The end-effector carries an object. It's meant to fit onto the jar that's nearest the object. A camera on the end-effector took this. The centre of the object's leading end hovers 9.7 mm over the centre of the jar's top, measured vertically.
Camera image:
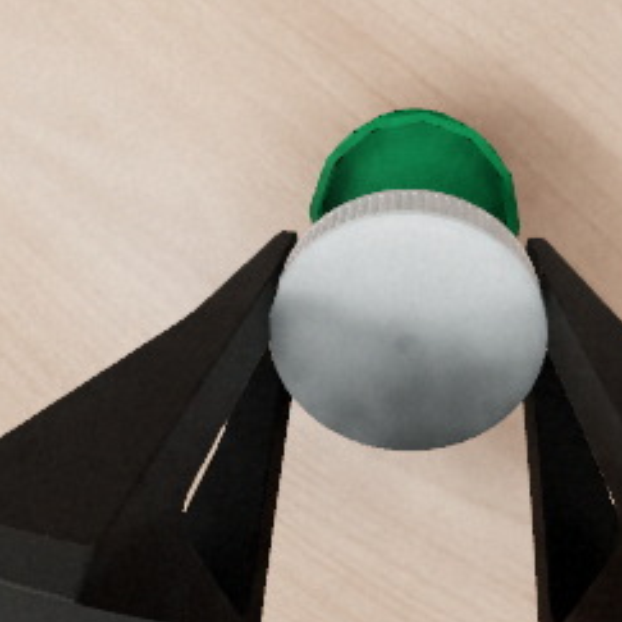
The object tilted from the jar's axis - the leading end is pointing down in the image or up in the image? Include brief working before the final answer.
Leading end at (408, 315)
10 mm back along its center line: (407, 349)
If it were straight, that would be at (408, 334)
The difference has a component of 14.6 px down in the image
At about 6.66 px/mm, that's 14.6 / 6.66 = 2.2 mm
Its tail end leans asin(2.2 / 10) = 13° that way, so its leading end points up in the image
=> up
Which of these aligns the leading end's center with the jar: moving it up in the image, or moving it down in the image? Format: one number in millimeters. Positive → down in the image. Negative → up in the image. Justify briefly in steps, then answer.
Leading end at (408, 315), jar at (414, 220)
Gap along the axis ≈ 9.7 mm
Pushed straight on, it lands at (408, 298)
Its miss has a component of 78.8 px down in the image
Scale that way ≈ 5.86 px/mm
Offset = 78.8 / 5.86 = 13.4 mm
=> -13.4
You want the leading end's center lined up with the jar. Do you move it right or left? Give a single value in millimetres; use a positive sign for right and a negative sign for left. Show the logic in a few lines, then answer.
Leading end at (408, 315), jar at (414, 220)
Gap along the axis ≈ 9.7 mm
Pushed straight on, it lands at (408, 298)
Its miss has a component of 5.5 px left
Scale that way ≈ 6.0 px/mm
Offset = 5.5 / 6.0 = 0.9 mm
=> 0.9
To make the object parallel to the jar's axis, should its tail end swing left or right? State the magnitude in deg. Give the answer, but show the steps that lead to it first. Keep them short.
Leading end at (408, 315)
10 mm back along its center line: (407, 349)
If it were straight, that would be at (408, 334)
The difference has a component of 1.4 px left
At about 7.1 px/mm, that's 1.4 / 7.1 = 0.2 mm
Its tail end leans asin(0.2 / 10) = 1° that way, so its leading end points right
=> right, 1 deg
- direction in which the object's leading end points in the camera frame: [0.03, -0.30, 0.95]
